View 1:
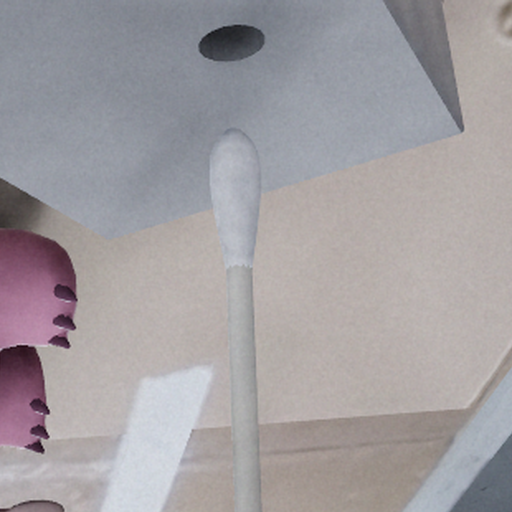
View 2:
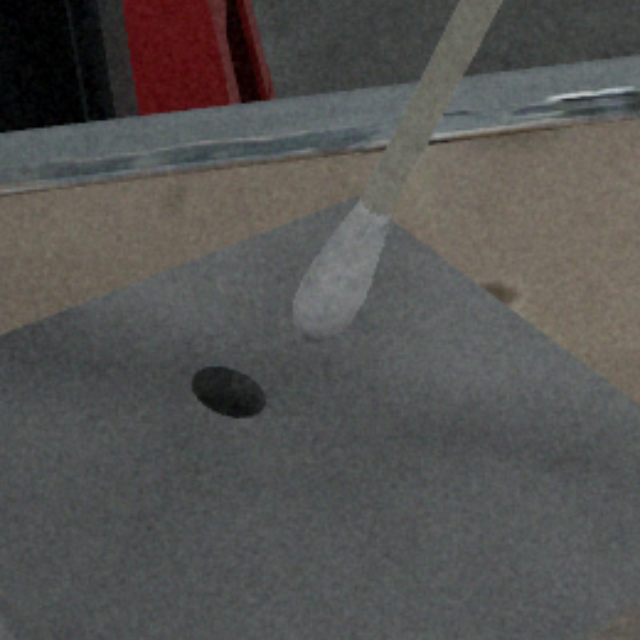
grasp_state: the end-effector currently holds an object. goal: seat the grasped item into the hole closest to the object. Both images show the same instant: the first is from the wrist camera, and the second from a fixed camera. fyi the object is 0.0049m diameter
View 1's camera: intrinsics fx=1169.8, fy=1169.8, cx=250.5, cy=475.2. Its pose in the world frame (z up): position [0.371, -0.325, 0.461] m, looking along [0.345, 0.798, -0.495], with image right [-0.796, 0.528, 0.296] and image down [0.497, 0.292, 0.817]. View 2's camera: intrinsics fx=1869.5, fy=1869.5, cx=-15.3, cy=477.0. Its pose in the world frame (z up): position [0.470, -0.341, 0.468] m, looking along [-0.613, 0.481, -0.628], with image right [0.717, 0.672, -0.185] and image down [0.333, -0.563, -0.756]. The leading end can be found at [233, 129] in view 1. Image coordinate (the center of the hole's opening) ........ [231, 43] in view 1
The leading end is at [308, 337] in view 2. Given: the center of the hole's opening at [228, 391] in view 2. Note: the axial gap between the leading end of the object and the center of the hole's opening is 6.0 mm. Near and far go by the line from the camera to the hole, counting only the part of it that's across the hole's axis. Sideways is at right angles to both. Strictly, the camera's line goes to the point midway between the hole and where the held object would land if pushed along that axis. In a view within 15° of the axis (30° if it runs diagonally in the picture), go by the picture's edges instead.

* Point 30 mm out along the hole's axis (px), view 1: [277, 357]
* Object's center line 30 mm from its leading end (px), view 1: [245, 438]
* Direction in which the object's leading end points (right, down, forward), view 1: [-0.04, -0.98, 0.18]
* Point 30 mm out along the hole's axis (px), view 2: [356, 69]
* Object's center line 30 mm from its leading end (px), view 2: [468, 24]
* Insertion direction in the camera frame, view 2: [-0.21, 0.72, 0.67]
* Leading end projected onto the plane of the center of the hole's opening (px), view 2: [284, 394]
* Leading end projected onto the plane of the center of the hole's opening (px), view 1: [225, 71]
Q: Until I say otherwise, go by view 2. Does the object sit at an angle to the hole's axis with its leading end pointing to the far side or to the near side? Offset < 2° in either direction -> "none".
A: Far side
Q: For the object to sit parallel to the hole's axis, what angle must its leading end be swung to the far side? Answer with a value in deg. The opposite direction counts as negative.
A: -4.6
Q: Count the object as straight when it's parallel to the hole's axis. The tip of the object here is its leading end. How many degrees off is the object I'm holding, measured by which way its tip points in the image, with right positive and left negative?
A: -3.1°
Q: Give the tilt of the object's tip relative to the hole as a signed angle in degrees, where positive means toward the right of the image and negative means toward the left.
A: -3.1°
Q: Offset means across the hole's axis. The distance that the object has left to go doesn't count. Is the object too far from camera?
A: Yes
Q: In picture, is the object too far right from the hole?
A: Yes
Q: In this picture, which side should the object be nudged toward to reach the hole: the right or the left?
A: It should be nudged toward the left.
